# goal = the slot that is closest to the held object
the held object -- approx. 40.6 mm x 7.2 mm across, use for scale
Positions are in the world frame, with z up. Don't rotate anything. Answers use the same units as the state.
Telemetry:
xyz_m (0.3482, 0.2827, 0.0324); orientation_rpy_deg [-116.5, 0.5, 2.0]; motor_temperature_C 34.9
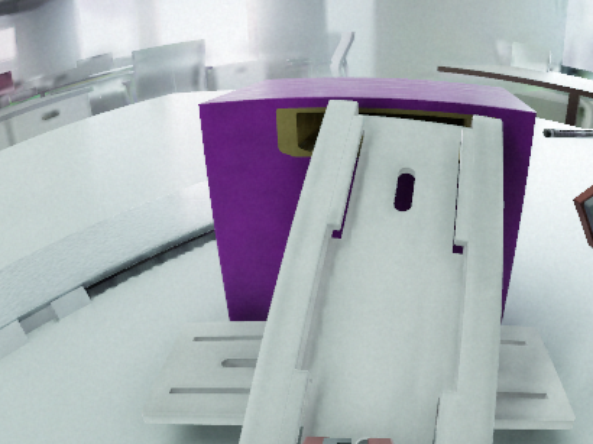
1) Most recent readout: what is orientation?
[-116.5, 0.5, 2.0]
